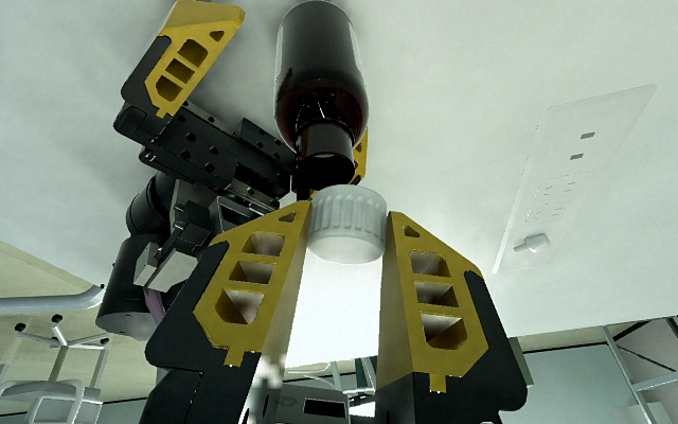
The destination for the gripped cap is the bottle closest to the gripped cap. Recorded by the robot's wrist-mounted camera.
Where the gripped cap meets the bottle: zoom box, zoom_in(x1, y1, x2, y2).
zoom_in(250, 80, 450, 280)
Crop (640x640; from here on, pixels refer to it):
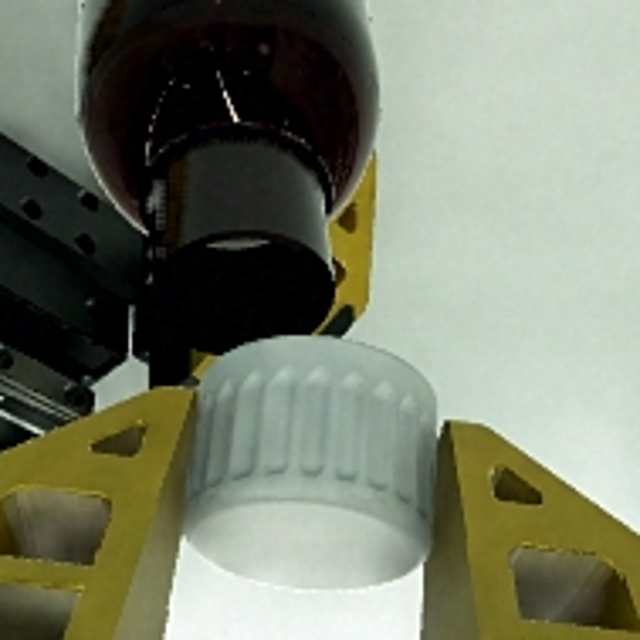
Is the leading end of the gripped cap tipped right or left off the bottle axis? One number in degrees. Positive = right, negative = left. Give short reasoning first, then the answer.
Leading end at (317,402)
20 mm back along its center line: (304,550)
If it were straight, that would be at (333,543)
The difference has a component of 28.9 px left
At about 8.7 px/mm, that's 28.9 / 8.7 = 3.3 mm
Its tail end leans asin(3.3 / 20) = 9° that way, so its leading end points right
Final answer: 9
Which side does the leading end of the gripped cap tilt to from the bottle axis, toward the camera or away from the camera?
Toward
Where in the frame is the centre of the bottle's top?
(242,297)
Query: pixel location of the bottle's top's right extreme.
(336,289)
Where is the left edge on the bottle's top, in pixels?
(147,306)
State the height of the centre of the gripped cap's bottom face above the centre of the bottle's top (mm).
20.0
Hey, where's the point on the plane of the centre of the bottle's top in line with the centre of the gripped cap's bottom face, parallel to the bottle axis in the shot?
(304,284)
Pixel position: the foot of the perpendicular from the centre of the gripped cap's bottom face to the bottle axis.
(250,416)
